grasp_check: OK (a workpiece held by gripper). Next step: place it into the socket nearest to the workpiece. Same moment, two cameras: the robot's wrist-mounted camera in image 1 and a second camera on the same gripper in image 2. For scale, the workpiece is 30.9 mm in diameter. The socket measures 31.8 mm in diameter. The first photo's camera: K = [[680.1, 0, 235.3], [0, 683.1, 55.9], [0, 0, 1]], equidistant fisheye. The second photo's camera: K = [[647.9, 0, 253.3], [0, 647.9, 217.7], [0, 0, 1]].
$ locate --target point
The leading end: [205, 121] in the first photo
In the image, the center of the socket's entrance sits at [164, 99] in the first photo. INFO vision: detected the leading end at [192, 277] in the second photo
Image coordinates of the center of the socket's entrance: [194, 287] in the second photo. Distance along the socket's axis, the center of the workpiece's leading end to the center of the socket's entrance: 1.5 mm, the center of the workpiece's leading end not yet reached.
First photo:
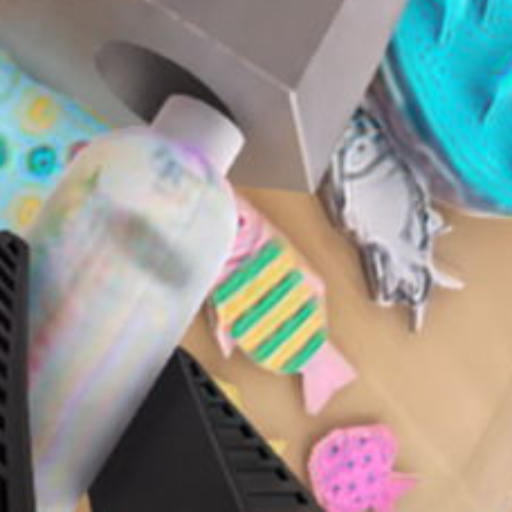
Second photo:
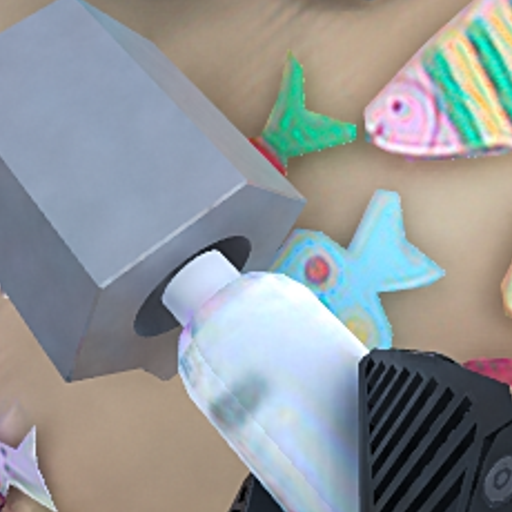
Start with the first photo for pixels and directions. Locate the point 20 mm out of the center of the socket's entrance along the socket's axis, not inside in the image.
[106, 187]

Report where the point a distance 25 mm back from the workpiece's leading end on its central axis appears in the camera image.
[130, 240]

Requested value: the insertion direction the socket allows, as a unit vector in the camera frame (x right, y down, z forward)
[0.47, -0.74, 0.48]

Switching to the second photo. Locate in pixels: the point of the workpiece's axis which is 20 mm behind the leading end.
[256, 349]

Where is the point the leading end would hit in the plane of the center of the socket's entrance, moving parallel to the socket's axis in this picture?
[187, 272]

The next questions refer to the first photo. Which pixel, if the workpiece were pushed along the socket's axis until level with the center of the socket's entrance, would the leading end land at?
[209, 115]

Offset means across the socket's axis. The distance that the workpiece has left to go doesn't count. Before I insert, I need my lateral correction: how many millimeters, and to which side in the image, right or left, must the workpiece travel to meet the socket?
8.4 mm, left

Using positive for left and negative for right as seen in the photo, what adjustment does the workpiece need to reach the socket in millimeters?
+8.4 mm

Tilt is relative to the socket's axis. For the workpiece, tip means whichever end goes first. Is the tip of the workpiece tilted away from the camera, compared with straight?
No

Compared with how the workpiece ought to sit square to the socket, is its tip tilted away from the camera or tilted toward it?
Toward it

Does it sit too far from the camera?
No.

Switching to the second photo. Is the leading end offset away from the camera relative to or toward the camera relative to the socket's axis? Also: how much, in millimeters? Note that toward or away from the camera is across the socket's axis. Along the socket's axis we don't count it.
10.0 mm toward

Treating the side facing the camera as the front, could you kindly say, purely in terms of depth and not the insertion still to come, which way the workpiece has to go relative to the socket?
Toward the back
